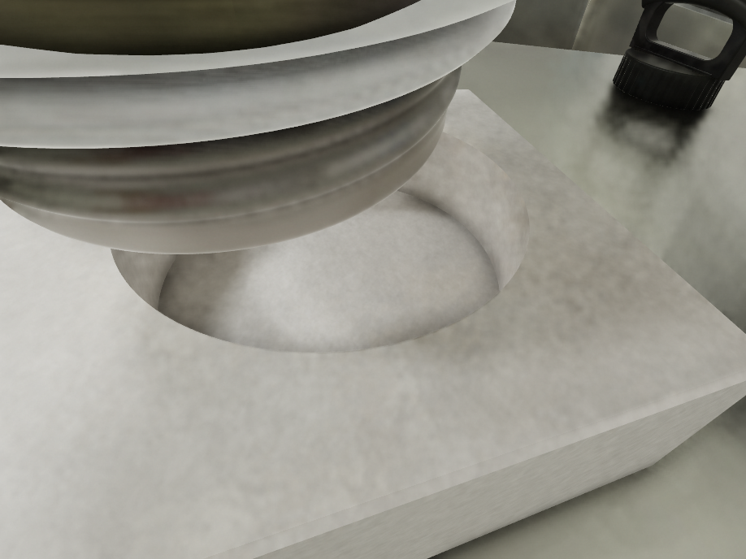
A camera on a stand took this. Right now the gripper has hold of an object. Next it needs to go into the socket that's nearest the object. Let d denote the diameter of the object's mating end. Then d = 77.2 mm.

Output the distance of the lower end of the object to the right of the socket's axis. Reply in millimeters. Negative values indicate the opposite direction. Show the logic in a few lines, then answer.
Lower end at (242, 94), socket at (339, 187)
Gap along the axis ≈ 22.2 mm
Pushed straight in, it lands at (266, 220)
Its miss has a component of 75.0 px to the left
Scale that way ≈ 5.44 px/mm
Offset = 75.0 / 5.44 = 13.8 mm
Answer: -13.8
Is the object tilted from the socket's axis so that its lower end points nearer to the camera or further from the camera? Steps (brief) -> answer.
If it were straight, the object would be seen about 70° from end-on
It's seen about 61° from end-on
Its upper end leans 70 - 61 = 9° nearer to the camera, so its lower end points further from the camera
Answer: Further
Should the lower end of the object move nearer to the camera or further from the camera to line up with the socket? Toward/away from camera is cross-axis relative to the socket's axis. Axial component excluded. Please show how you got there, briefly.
Lower end at (242, 94), socket at (339, 187)
Gap along the axis ≈ 22.2 mm
Pushed straight in, it lands at (266, 220)
Its miss has a component of 28.0 px nearer to the camera
Scale that way ≈ 3.03 px/mm
Offset = 28.0 / 3.03 = 9.2 mm
Answer: Further
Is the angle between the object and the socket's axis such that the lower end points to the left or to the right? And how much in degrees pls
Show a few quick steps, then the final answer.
Lower end at (242, 94)
10 mm back along its center line: (220, 16)
If it were straight, that would be at (227, 12)
The difference has a component of 5.6 px to the left
At about 9.01 px/mm, that's 5.6 / 9.01 = 0.6 mm
Its upper end leans asin(0.6 / 10) = 3° that way, so its lower end points to the right
Answer: 3° right
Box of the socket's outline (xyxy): [109, 110, 529, 352]
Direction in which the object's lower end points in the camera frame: [-0.09, 0.62, 0.78]
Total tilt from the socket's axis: 10°
